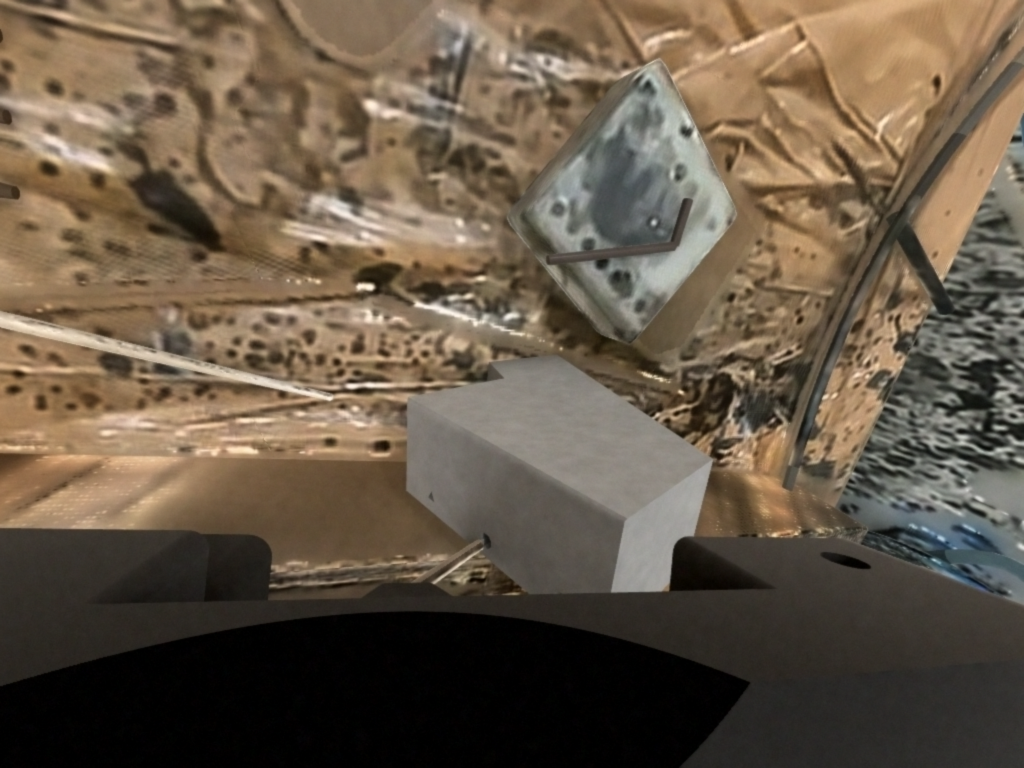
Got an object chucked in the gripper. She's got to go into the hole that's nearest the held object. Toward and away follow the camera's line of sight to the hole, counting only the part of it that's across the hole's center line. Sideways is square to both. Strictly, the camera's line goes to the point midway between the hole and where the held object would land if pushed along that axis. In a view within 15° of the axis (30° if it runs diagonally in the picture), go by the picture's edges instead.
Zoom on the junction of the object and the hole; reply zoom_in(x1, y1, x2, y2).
zoom_in(390, 510, 530, 650)
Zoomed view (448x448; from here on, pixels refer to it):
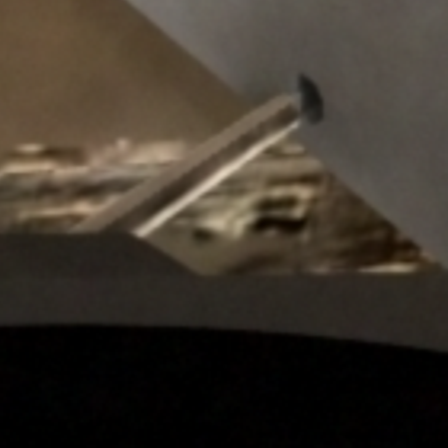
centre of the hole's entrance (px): (307, 99)
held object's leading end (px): (293, 106)
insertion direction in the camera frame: [0.72, -0.15, 0.68]
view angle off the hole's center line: 57°
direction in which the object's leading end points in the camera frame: [0.61, -0.16, 0.78]
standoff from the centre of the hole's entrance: 1.6 mm
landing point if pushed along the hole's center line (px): (304, 100)
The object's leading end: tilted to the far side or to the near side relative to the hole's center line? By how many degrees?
7° to the far side
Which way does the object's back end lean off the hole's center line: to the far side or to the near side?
near side
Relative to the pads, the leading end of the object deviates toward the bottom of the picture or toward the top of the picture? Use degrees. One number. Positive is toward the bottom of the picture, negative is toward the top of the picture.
-13
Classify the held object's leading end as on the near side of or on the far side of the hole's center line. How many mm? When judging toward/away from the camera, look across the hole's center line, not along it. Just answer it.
0.5 mm to the far side
